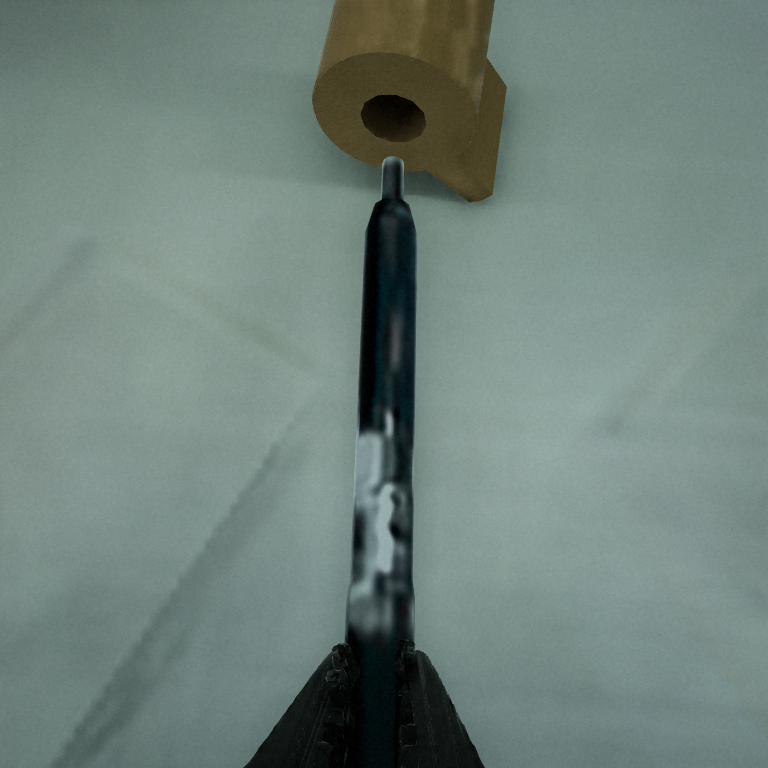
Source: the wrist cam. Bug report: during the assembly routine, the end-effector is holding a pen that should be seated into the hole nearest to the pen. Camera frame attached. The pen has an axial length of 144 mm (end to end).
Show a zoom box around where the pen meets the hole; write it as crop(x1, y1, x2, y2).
crop(260, 0, 540, 280)
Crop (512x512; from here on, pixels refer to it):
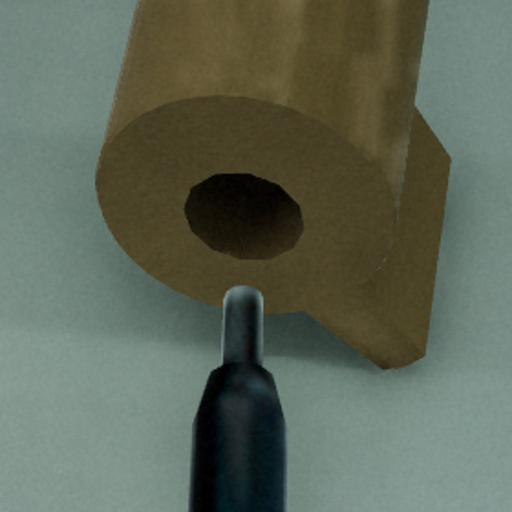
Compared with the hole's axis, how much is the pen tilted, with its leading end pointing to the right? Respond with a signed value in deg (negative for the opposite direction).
-7
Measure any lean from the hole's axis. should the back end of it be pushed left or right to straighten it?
left
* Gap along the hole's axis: 10.4 mm
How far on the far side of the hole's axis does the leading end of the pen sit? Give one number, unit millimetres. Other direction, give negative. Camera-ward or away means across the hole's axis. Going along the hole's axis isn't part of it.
0.5
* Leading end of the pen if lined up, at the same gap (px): (229, 293)
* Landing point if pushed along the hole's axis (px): (257, 224)
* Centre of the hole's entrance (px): (243, 218)
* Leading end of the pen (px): (243, 298)
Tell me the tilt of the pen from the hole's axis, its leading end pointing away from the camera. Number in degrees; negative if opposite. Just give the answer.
4
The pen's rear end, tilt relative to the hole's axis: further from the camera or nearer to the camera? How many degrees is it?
Nearer, 4°
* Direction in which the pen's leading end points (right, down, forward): [0.03, -0.95, 0.33]
